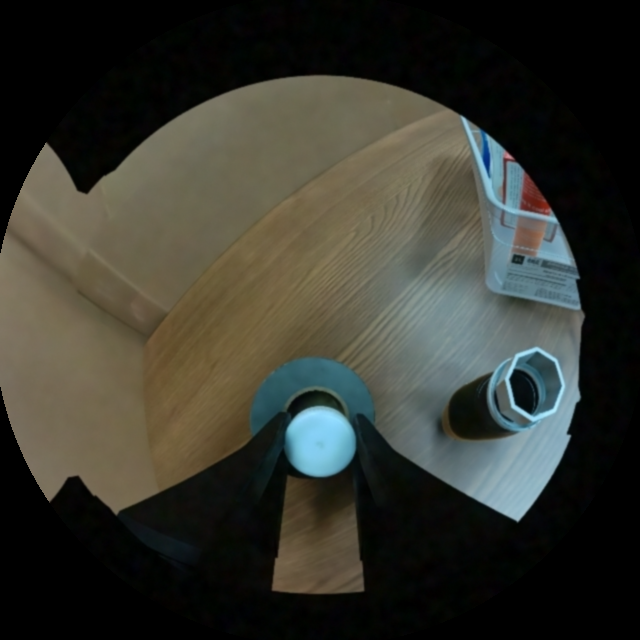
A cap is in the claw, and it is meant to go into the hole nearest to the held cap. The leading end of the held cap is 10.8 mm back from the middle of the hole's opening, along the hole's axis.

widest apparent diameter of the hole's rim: 61 px
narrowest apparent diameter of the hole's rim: 59 px
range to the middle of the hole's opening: 11.8 cm
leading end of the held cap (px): [320, 437]
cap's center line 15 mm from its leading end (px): [319, 445]
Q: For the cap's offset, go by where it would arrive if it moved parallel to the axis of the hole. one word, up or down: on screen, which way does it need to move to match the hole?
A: up
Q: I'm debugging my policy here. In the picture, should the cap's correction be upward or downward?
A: Upward
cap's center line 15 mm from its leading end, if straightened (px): [328, 445]
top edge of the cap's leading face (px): [320, 406]
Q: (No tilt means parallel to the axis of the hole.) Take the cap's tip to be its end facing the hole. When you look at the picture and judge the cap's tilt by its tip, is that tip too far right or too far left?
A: The tip is too far right.
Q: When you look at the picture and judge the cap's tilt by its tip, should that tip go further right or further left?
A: The tip should go further left.
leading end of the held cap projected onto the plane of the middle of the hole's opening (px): [315, 433]
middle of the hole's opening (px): [316, 420]
